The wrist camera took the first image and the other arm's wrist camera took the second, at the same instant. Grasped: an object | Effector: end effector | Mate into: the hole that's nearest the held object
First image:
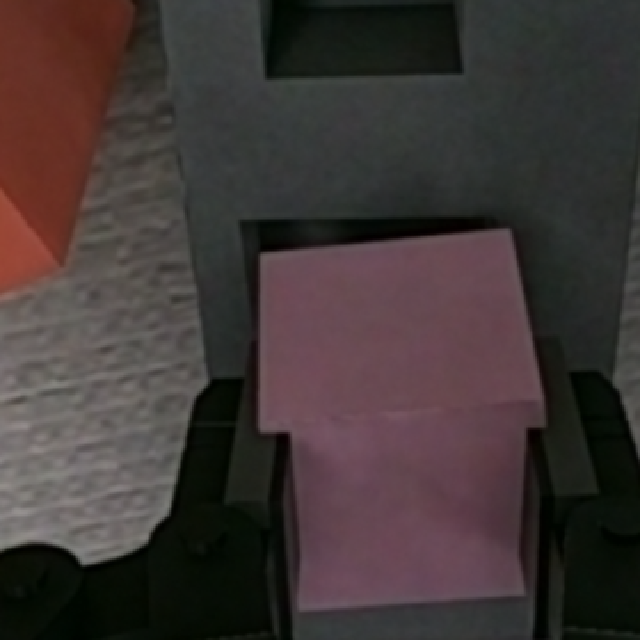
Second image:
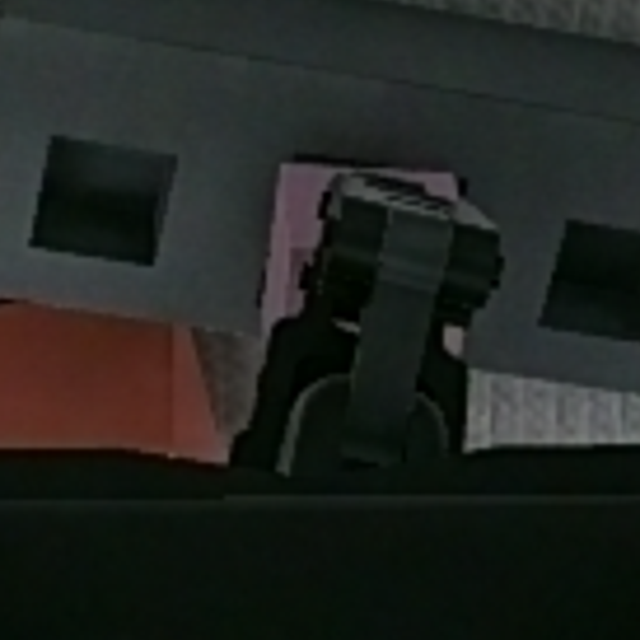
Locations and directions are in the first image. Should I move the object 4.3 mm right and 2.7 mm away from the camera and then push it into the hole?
Not yet. That move goes the wrong way. Twist the object 6° clockwise, as seen from its back end. Shift the object 4.3 mm left and 2.7 mm away from the camera. Then slide it straight in.
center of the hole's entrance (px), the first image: (371, 317)
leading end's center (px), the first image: (401, 337)
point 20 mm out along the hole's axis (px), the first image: (373, 408)
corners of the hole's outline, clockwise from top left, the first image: (239, 219), (498, 212), (490, 404), (259, 410)
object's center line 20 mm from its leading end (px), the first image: (405, 432)
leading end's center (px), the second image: (356, 243)
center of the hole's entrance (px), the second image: (361, 243)
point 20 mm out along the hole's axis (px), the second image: (369, 295)
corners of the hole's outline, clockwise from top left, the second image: (292, 150), (469, 179), (428, 332), (255, 305)
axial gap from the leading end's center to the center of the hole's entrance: 8.0 mm
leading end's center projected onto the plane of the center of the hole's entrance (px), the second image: (353, 223)
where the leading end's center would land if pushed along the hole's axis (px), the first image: (400, 302)
